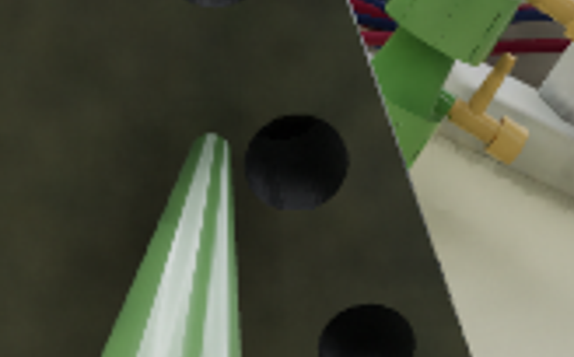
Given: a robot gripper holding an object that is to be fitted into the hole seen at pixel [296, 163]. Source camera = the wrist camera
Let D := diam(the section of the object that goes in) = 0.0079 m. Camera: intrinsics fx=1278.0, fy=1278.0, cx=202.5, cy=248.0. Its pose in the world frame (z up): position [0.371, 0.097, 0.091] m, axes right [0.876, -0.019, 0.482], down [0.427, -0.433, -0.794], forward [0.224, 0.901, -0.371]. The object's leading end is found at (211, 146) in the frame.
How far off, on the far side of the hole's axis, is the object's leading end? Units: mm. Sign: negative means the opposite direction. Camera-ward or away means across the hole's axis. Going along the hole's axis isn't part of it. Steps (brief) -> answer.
Leading end at (211, 146), hole at (296, 163)
Gap along the axis ≈ 2.3 mm
Pushed straight in, it lands at (211, 137)
Its miss has a component of 38.8 px nearer to the camera
Scale that way ≈ 9.42 px/mm
Offset = 38.8 / 9.42 = 4.1 mm
=> -4.1
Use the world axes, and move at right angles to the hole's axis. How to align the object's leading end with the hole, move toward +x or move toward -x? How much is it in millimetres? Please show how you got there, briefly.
Move to the right ≈ 7.9 mm, along [0.79, 0.00, 0.61]
Move further from the camera ≈ 4.1 mm, along [0.61, 0.00, -0.79]
x: 7.9 × 0.79 + 4.1 × 0.61 = 8.7 mm
=> +x, 8.7 mm
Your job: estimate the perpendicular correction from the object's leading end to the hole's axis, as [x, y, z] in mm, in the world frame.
[8.8, 0.0, 1.6]
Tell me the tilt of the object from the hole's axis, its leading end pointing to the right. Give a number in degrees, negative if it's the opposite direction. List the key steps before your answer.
Leading end at (211, 146)
30 mm back along its center line: (175, 341)
If it were straight, that would be at (222, 288)
The difference has a component of 56.1 px to the left
At about 13.01 px/mm, that's 56.1 / 13.01 = 4.3 mm
Its rear end leans asin(4.3 / 30) = 8° that way, so its leading end points to the right
=> +8
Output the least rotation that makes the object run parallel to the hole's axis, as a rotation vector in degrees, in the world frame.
[-12, 0, 1]
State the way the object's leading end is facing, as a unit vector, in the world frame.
[0.03, 0.98, 0.20]
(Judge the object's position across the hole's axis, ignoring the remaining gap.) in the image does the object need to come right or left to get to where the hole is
right
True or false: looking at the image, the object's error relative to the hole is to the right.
False
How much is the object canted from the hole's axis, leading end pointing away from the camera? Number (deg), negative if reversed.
-8
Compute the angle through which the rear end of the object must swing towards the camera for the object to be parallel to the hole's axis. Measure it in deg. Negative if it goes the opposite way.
+8
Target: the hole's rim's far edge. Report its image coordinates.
(302, 211)
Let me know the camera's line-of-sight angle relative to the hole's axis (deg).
22 degrees
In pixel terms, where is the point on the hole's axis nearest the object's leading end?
(298, 172)
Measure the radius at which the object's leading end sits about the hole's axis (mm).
8.9 mm
